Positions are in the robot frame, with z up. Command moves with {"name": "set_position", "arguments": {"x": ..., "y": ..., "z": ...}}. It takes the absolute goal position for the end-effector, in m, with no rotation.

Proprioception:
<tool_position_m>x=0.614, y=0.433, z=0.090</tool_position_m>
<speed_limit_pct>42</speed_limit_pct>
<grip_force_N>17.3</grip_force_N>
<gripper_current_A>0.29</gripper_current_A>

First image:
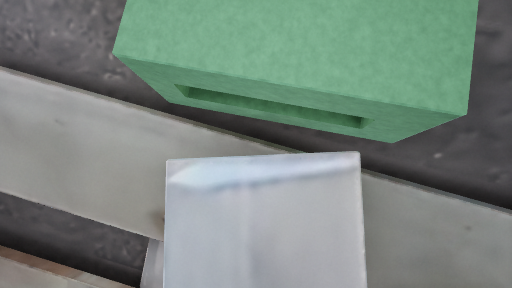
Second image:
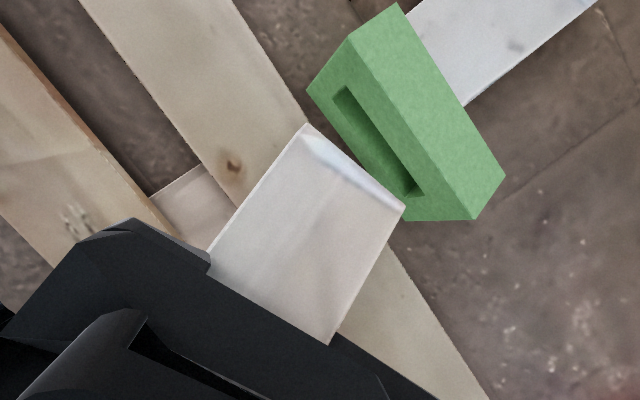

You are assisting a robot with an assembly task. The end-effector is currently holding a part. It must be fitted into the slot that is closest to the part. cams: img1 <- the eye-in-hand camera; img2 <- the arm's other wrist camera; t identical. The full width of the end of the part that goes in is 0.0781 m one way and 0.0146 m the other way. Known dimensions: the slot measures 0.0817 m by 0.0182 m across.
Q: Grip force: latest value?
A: 17.3 N
